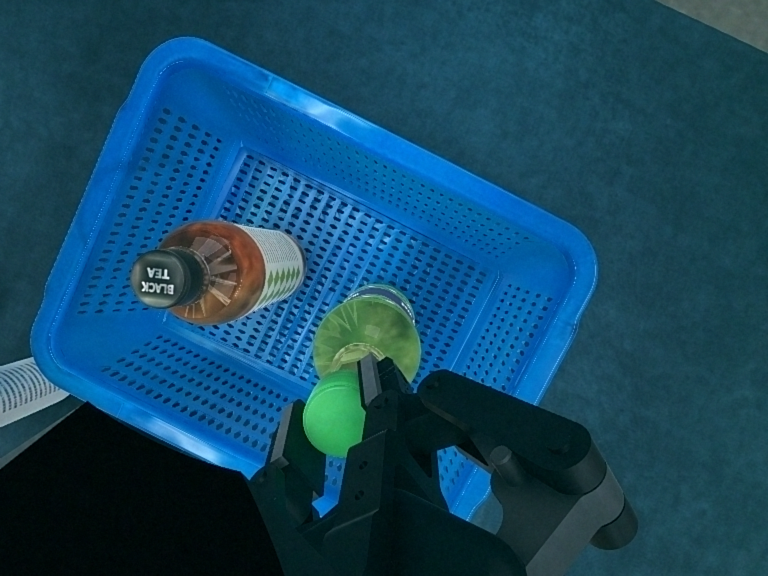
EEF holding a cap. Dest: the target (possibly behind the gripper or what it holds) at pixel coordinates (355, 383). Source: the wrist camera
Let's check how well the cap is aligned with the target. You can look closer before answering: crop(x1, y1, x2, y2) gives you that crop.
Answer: crop(280, 320, 420, 460)
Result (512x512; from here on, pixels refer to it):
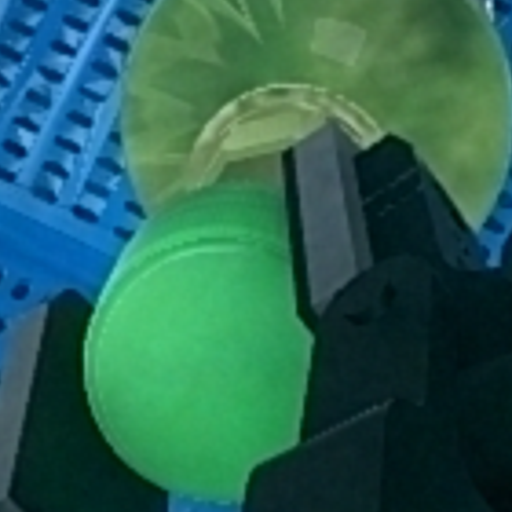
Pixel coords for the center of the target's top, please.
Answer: (277, 231)
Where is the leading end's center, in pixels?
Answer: (243, 311)
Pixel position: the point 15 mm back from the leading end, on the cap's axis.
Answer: (224, 360)
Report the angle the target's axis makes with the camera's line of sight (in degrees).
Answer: 19°
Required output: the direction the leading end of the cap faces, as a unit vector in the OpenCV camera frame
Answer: [0.04, -0.07, 1.00]
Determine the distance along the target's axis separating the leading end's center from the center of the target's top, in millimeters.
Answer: 22.2 mm
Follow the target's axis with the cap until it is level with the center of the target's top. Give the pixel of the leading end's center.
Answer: (265, 249)
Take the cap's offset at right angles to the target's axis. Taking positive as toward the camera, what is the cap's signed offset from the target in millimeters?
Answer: -2.7 mm
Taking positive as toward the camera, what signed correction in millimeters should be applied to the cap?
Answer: +2.7 mm
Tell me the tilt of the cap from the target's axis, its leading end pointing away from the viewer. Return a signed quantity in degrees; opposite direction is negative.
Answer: 1
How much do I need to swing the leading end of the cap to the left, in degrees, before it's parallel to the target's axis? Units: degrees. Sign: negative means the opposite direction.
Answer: 0
